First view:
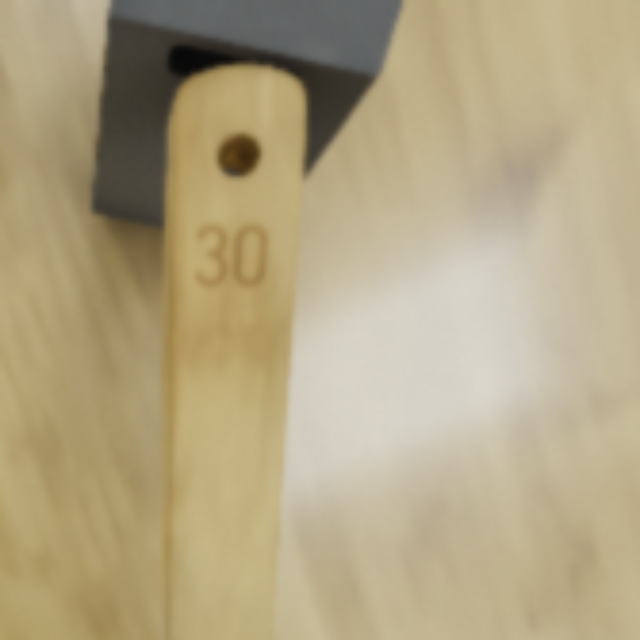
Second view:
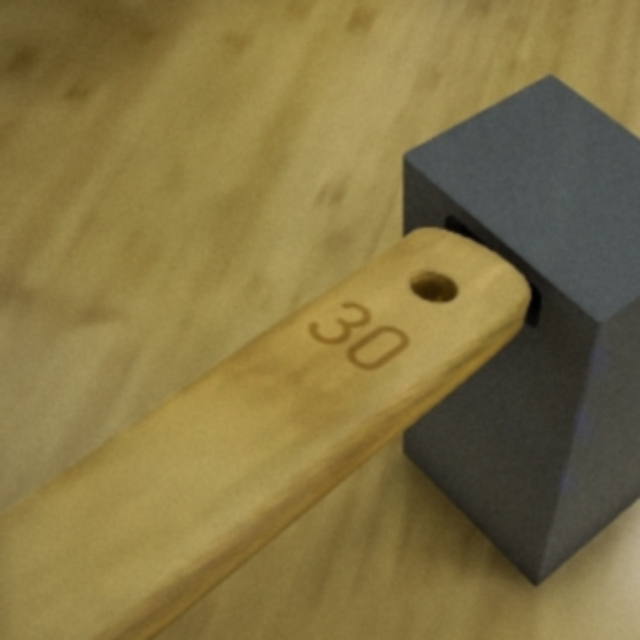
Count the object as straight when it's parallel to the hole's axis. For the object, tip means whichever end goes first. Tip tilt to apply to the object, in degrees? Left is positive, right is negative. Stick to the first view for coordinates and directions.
-13°
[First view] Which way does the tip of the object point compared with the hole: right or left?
Left
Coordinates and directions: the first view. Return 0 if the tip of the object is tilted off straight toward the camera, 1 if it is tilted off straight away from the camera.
1
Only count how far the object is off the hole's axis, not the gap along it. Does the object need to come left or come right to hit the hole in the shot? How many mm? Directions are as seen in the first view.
Left, 1.1 mm
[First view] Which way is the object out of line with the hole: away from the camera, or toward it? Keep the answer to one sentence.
It is out of line toward the camera.
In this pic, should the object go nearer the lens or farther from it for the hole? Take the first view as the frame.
Farther
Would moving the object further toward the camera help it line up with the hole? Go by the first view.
No
